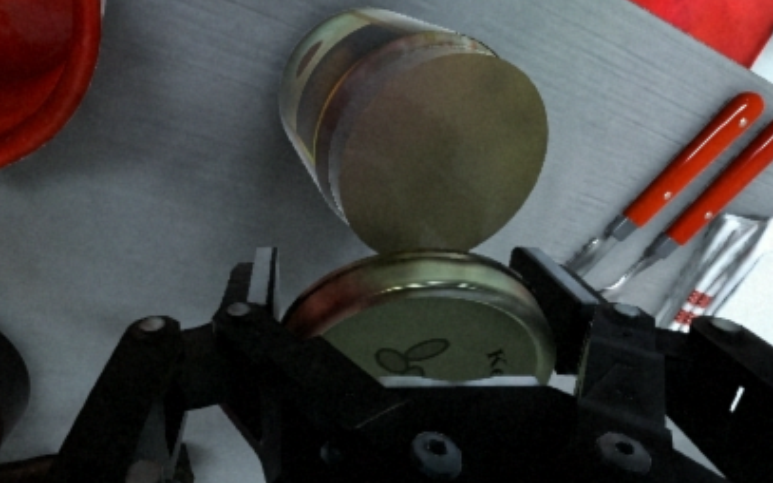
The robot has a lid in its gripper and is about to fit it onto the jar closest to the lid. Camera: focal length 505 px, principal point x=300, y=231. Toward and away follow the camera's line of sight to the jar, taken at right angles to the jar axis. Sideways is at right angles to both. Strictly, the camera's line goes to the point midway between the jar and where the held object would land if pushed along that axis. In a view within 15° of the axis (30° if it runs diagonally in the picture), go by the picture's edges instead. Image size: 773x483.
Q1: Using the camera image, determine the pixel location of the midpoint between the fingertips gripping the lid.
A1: x=388, y=264

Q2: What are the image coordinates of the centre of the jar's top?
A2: x=445, y=168

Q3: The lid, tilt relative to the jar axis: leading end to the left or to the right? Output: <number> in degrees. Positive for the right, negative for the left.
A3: 14

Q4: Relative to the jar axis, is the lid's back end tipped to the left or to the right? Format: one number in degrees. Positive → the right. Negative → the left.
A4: -14

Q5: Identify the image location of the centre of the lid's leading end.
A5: x=406, y=349

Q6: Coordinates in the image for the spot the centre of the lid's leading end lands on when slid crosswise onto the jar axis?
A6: x=503, y=216

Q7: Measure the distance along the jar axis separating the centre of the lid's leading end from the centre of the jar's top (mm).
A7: 31.0 mm

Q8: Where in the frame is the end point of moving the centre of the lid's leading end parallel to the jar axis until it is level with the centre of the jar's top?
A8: x=370, y=286

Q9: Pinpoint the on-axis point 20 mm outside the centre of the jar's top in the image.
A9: x=480, y=197

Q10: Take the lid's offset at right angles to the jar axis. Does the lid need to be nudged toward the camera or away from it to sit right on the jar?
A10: Toward it

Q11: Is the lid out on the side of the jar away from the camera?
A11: Yes

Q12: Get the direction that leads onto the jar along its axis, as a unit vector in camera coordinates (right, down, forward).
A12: [-0.22, -0.49, 0.84]
